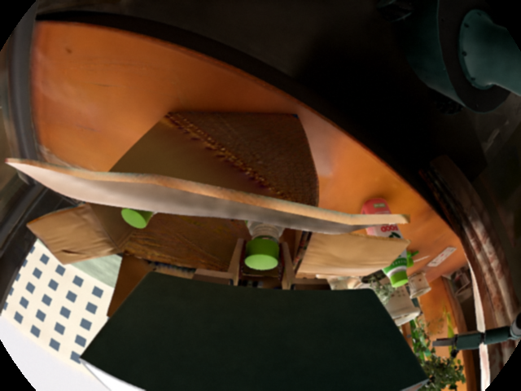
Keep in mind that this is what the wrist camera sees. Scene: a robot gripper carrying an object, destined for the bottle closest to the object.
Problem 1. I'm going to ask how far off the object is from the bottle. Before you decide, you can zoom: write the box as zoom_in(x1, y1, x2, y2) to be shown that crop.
zoom_in(210, 200, 310, 300)
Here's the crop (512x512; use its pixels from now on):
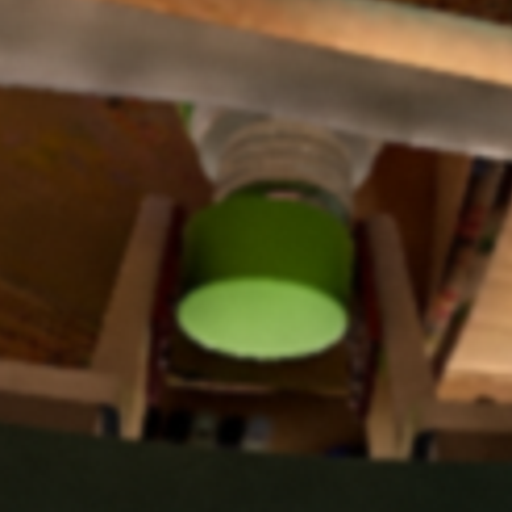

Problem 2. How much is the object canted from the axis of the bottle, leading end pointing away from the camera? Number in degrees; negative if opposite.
-1

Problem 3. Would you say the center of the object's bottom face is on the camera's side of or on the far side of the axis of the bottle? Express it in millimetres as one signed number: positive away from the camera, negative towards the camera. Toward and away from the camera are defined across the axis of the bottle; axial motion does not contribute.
+0.3

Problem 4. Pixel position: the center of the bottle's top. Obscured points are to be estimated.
[282, 219]

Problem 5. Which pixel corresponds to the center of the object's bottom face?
[266, 244]

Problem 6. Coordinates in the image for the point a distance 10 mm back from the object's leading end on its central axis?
[263, 291]

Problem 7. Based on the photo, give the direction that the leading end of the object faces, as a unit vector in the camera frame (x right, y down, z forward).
[0.05, -0.68, 0.73]

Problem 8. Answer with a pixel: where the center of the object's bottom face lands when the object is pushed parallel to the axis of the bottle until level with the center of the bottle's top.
[268, 219]

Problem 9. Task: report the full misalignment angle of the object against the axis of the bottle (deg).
1
